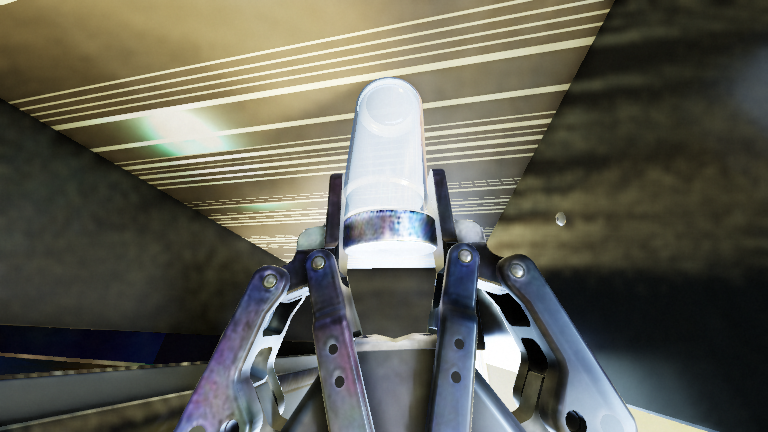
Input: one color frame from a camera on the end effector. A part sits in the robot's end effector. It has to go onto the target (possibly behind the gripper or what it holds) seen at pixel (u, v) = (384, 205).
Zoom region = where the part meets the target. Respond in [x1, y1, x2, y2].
[290, 120, 470, 300]
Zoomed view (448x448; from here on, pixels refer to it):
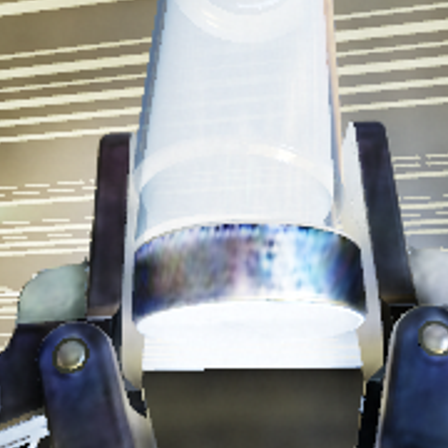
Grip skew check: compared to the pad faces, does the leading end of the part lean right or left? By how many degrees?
1° right
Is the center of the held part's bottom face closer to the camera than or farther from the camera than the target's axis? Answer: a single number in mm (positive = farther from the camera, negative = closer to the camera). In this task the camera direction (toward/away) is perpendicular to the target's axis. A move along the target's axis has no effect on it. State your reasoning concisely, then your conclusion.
Leading end at x=246, y=258, target at x=236, y=213
Gap along the axis ≈ 8.7 mm
Pushed straight on, it lands at x=247, y=221
Its miss has a component of 7.0 px farther from the camera
Scale that way ≈ 2.56 px/mm
Offset = 7.0 / 2.56 = 2.7 mm
Answer: 2.7
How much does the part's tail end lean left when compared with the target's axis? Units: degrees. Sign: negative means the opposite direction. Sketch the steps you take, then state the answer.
Leading end at x=246, y=258
10 mm back along its center line: x=248, y=308
If it were straight, that would be at x=245, y=305
The difference has a component of 3.5 px right
At about 5.26 px/mm, that's 3.5 / 5.26 = 0.7 mm
Its tail end leans asin(0.7 / 10) = 4° that way, so its leading end points left
Answer: -4
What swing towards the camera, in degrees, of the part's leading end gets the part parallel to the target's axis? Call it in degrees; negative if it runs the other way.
-10
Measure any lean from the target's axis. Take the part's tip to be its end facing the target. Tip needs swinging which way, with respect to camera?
Away from the camera.
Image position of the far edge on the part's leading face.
x=243, y=286
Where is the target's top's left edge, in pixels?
x=130, y=209
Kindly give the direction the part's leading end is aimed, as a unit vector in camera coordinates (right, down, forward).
[-0.03, -0.94, 0.33]
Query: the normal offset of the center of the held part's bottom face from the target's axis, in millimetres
3.7
